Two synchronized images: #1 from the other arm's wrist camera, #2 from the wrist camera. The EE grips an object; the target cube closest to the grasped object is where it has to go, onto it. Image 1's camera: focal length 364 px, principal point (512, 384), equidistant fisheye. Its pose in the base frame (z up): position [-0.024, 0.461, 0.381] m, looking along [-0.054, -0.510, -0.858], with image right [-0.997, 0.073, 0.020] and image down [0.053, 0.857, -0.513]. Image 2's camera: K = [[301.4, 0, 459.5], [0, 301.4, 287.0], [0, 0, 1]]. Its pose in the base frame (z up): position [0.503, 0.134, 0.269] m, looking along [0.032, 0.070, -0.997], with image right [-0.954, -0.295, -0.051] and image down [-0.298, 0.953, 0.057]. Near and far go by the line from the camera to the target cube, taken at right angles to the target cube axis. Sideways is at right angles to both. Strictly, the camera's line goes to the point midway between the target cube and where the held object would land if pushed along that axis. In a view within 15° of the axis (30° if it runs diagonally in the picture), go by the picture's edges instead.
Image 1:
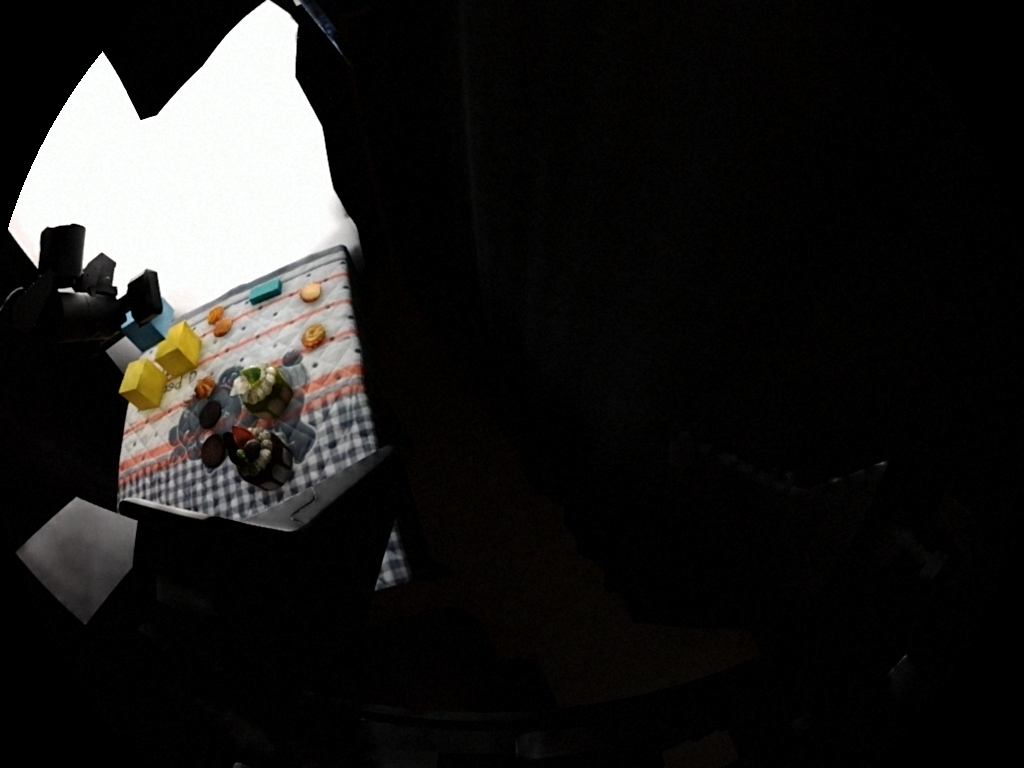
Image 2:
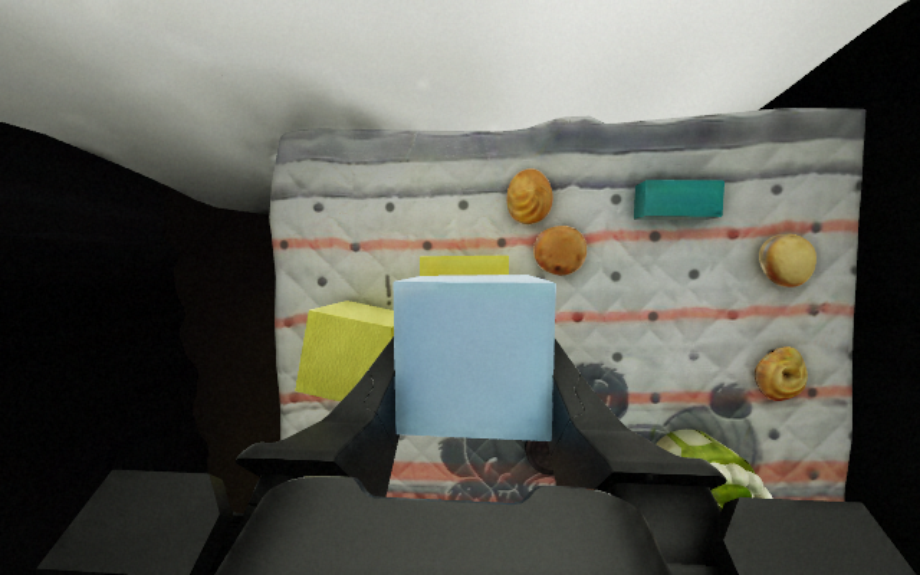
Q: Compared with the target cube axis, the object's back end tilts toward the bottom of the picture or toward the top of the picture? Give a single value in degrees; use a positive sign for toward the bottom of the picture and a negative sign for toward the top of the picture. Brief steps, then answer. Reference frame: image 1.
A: Leading end at (158, 331)
20 mm back along its center line: (150, 323)
If it were straight, that would be at (151, 323)
The difference has a component of 0.3 px toward the bottom of the picture
At about 0.63 px/mm, that's 0.3 / 0.63 = 0.5 mm
Its back end leans asin(0.5 / 20) = 1° that way, so its leading end points toward the top of the picture
Final answer: +1
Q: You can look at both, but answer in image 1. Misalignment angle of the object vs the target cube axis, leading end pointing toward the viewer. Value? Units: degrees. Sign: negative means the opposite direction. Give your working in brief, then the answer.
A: If it were straight, the object would be seen about 65° from end-on
It's seen about 64° from end-on
Its back end leans 65 - 64 = 1° toward the viewer, so its leading end points away from the viewer
Final answer: -1
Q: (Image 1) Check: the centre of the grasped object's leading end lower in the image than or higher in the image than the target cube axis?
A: Lower
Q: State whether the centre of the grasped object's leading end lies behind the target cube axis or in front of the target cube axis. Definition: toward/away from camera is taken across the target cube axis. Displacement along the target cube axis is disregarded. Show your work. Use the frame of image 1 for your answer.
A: Leading end at (158, 331), target cube at (169, 339)
Gap along the axis ≈ 34.0 mm
Pushed straight on, it lands at (170, 344)
Its miss has a component of 3.8 px toward the viewer
Scale that way ≈ 0.26 px/mm
Offset = 3.8 / 0.26 = 14.6 mm
Final answer: In front
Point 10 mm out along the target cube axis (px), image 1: (165, 336)
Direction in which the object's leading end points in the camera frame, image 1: [-0.03, 0.49, 0.87]
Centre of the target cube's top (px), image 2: (463, 299)
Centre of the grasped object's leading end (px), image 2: (474, 328)
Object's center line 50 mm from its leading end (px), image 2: (473, 354)
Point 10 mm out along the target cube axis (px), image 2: (463, 301)
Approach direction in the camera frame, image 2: [0.05, -0.06, 1.00]
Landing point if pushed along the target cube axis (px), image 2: (474, 318)
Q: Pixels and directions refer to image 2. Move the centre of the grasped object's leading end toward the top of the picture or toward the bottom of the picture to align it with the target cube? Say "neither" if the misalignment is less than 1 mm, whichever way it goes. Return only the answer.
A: Up
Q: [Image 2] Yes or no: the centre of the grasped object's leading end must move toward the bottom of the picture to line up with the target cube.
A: No
